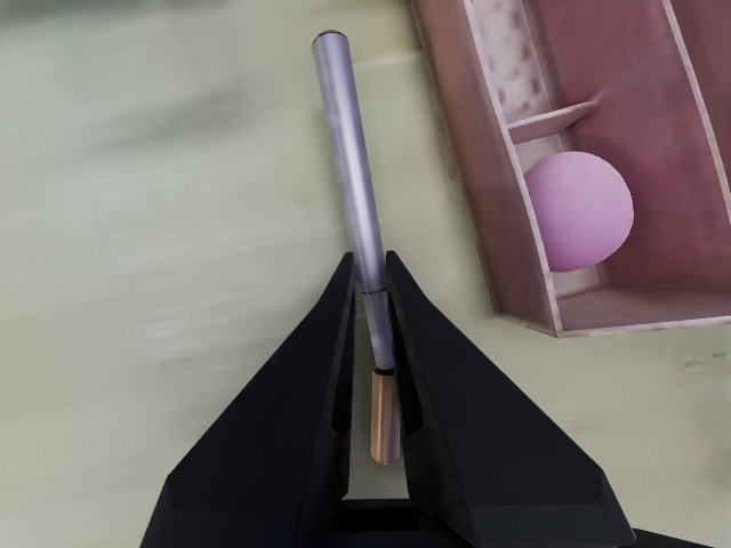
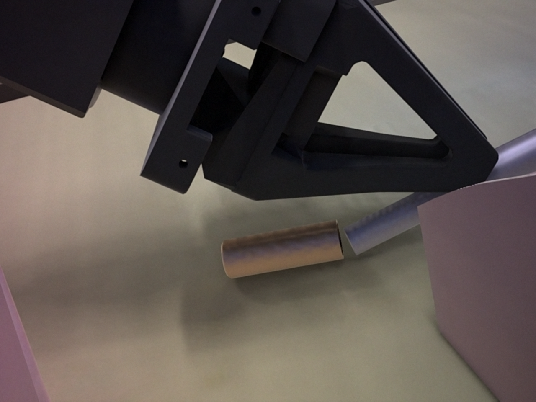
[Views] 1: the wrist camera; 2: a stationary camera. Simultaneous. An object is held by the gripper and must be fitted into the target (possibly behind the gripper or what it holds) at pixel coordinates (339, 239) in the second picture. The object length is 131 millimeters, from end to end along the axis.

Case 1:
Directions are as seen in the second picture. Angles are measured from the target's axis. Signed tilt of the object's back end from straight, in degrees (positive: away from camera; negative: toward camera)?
+5.1°
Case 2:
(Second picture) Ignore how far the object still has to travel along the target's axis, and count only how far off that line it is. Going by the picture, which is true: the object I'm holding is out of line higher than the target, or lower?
lower
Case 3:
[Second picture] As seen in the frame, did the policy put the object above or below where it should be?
Below
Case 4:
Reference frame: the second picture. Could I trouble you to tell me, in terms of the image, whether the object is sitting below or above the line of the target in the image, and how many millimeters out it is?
Below, 1.4 mm
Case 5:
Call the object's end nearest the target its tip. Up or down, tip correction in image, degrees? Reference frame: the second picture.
Up 16.1°
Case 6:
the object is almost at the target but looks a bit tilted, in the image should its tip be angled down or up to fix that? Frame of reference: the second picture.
its tip should be angled up.
